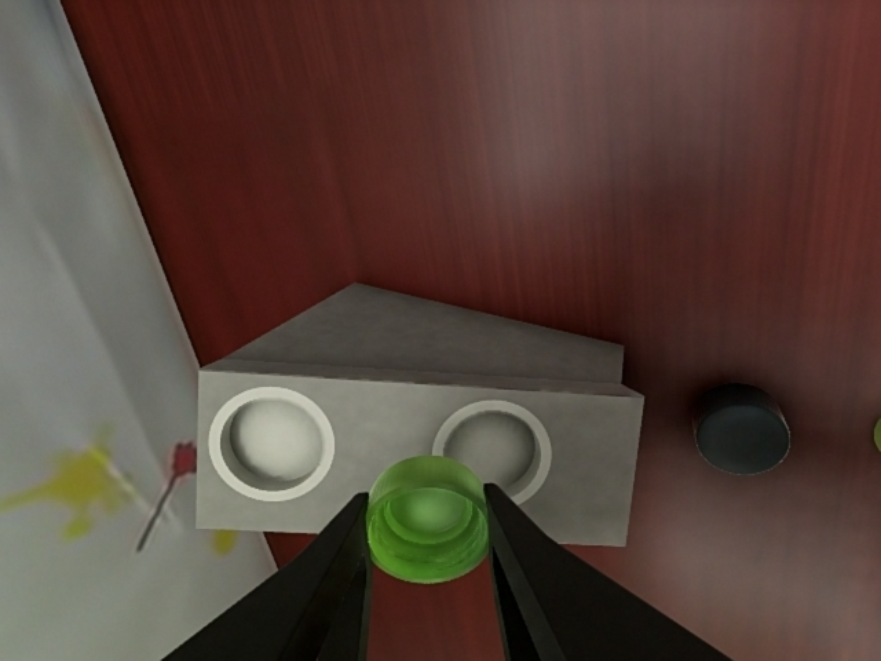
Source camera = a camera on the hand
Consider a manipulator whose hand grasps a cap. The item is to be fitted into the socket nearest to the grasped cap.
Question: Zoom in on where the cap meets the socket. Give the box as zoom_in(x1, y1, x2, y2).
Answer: zoom_in(220, 281, 600, 661)
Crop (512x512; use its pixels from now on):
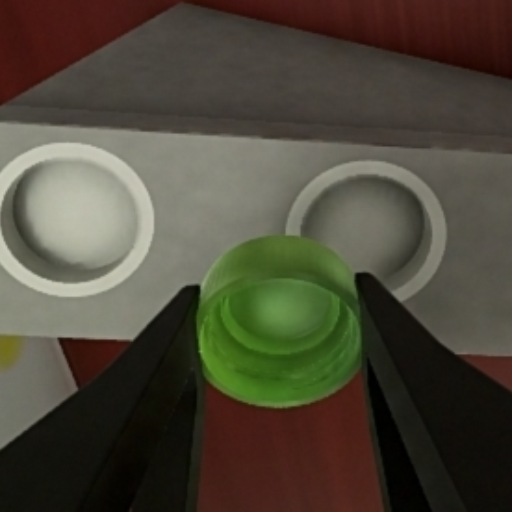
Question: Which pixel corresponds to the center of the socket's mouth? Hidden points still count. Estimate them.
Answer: (366, 236)
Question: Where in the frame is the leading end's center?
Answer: (280, 295)
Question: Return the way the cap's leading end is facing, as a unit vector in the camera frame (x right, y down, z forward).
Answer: [-0.04, -0.33, 0.94]
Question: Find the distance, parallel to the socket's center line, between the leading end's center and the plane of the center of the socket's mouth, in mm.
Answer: 29 mm
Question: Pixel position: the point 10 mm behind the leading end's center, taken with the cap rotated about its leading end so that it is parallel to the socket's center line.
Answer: (281, 321)
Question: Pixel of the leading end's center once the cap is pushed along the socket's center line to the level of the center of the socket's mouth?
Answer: (277, 237)
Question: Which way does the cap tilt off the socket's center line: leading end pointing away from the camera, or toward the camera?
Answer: Toward
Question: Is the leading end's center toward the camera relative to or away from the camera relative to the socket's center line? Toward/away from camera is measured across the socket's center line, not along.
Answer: Toward
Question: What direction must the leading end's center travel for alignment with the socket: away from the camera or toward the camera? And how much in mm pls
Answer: Away, 5 mm
